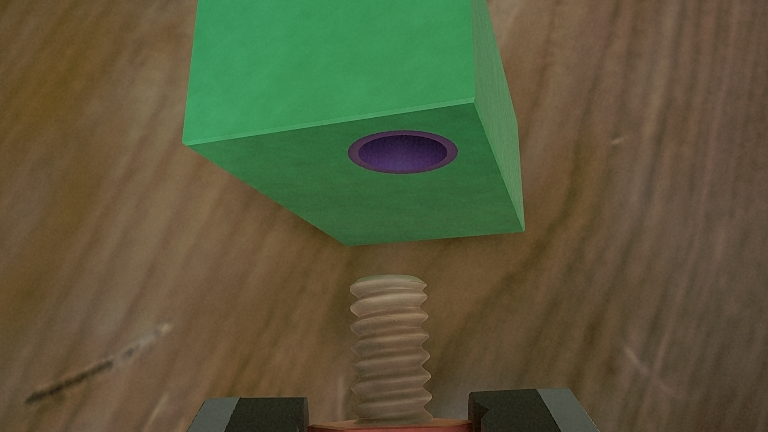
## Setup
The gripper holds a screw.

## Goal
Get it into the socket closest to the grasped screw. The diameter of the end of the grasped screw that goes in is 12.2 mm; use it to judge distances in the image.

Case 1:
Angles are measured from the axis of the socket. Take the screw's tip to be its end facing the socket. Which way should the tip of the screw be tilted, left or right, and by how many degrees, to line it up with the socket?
Right, 1.5 degrees
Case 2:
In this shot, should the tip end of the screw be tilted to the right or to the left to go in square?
It should be tilted to the right.
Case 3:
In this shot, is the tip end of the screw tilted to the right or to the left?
It's tilted to the left.
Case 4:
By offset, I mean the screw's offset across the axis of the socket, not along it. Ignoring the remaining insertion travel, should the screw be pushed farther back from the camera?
No.
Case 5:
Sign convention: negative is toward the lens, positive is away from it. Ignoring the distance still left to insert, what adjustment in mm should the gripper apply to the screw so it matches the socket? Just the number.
-3.2
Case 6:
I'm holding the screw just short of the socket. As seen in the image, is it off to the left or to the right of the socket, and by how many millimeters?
To the left, 2.4 mm
